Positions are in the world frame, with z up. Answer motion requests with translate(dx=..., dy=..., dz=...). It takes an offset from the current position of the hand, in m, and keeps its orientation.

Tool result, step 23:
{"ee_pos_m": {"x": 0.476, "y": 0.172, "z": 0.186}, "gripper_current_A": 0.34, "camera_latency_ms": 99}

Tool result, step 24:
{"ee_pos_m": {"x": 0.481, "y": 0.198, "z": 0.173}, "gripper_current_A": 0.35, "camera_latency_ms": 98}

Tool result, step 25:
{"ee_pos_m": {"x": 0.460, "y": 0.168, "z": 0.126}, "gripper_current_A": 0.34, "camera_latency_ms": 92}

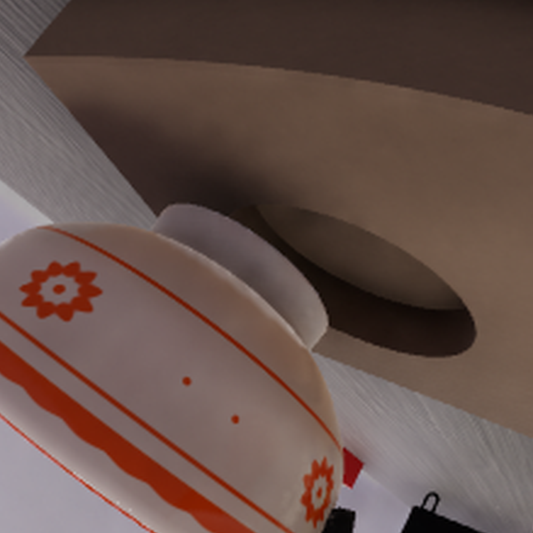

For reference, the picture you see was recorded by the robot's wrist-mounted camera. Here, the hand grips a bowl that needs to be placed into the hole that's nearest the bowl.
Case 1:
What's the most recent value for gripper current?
0.34 A
